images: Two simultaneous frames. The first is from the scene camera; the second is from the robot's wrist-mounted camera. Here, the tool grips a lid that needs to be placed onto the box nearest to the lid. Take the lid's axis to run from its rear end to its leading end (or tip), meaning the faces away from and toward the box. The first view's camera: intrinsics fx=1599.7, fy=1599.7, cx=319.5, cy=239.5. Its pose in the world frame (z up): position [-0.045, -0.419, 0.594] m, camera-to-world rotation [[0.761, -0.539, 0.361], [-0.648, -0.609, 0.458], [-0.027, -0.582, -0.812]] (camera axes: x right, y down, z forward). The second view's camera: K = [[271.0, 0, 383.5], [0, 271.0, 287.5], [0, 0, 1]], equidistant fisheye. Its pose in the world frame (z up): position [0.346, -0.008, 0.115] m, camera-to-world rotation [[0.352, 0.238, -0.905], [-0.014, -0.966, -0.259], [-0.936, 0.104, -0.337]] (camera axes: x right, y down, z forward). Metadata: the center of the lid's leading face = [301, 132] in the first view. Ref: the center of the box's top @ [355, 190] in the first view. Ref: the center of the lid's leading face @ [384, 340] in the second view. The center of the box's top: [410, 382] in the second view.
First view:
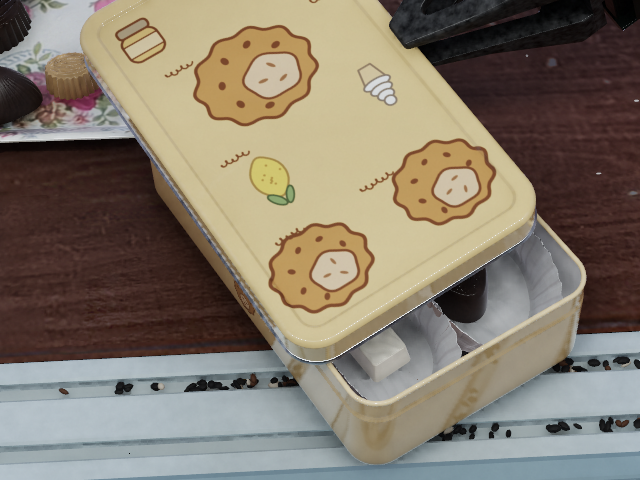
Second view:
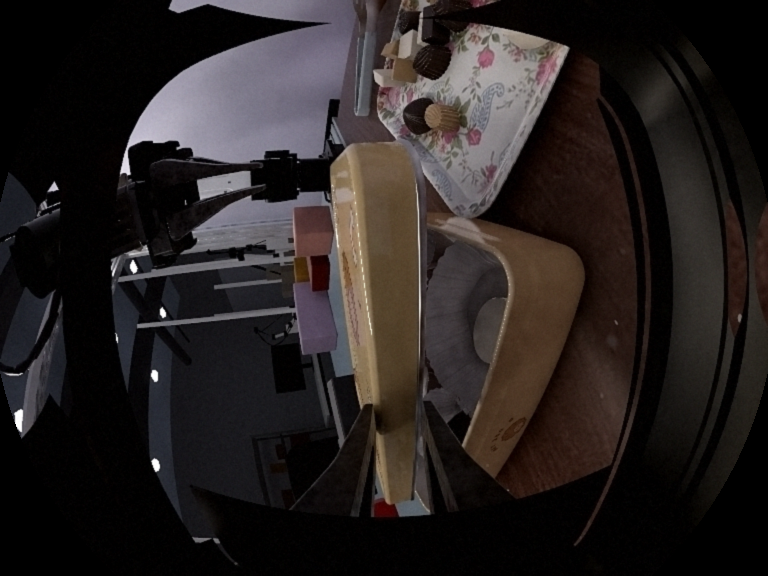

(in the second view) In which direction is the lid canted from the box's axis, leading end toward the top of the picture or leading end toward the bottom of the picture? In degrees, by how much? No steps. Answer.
1° down
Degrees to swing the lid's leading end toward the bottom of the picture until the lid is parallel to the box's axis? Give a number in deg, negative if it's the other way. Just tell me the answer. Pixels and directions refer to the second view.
-1
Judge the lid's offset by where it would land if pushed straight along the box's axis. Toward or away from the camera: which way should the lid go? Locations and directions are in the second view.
Away from the camera
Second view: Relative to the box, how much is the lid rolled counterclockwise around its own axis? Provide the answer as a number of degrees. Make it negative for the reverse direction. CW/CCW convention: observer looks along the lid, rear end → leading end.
0
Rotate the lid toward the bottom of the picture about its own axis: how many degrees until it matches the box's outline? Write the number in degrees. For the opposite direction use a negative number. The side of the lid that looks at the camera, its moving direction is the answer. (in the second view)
0
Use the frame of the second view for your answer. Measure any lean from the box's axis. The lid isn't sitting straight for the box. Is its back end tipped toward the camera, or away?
Away
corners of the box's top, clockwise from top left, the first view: [130, 107], [346, 2], [601, 281], [366, 418]
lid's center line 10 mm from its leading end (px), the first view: [299, 120]
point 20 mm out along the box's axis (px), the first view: [355, 161]
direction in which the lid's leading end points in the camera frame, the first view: [0.08, 0.46, 0.88]
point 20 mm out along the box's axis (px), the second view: [379, 390]
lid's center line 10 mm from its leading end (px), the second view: [366, 344]
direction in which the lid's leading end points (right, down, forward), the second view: [0.97, -0.14, 0.19]
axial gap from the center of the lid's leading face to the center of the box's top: 15.1 mm
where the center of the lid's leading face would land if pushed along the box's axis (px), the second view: [409, 336]
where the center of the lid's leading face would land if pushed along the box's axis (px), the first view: [302, 154]
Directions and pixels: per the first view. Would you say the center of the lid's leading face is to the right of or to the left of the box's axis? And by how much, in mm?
22.1 mm left
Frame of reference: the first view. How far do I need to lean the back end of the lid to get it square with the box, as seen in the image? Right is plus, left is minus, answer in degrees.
3°
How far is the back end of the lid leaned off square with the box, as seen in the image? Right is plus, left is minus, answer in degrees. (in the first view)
-3°
